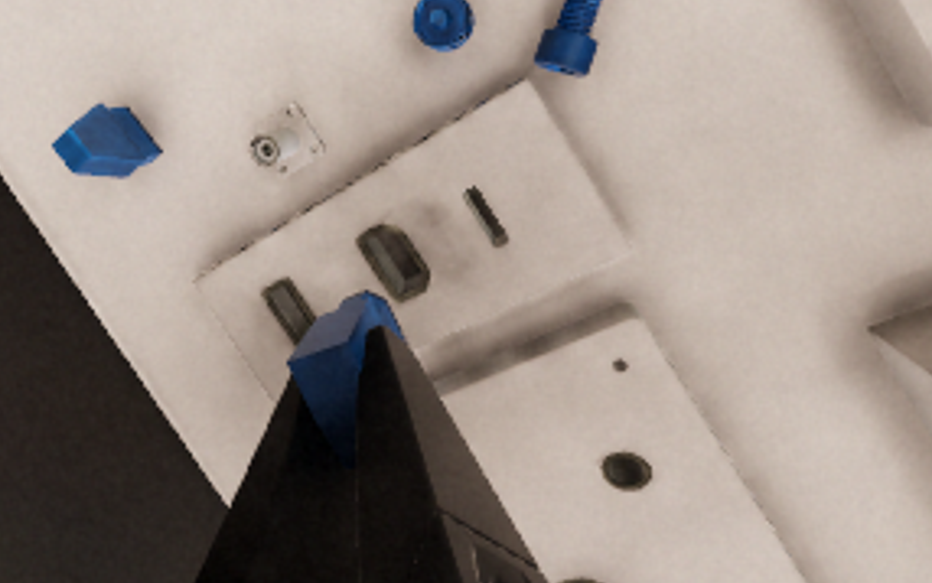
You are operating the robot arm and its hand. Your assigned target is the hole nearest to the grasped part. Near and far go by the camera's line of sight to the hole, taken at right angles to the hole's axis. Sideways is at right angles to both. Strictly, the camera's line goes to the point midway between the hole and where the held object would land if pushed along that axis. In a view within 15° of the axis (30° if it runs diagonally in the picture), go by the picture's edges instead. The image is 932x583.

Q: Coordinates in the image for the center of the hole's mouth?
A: (396, 261)
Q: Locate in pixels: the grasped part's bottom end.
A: (379, 327)
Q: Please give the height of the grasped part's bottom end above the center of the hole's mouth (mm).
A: 31.3 mm
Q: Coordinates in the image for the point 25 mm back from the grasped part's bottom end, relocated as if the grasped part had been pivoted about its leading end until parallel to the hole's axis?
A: (345, 409)
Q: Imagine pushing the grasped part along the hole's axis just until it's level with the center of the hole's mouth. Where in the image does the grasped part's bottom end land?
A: (404, 266)
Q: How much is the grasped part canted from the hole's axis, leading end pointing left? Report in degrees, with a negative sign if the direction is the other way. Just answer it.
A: -1
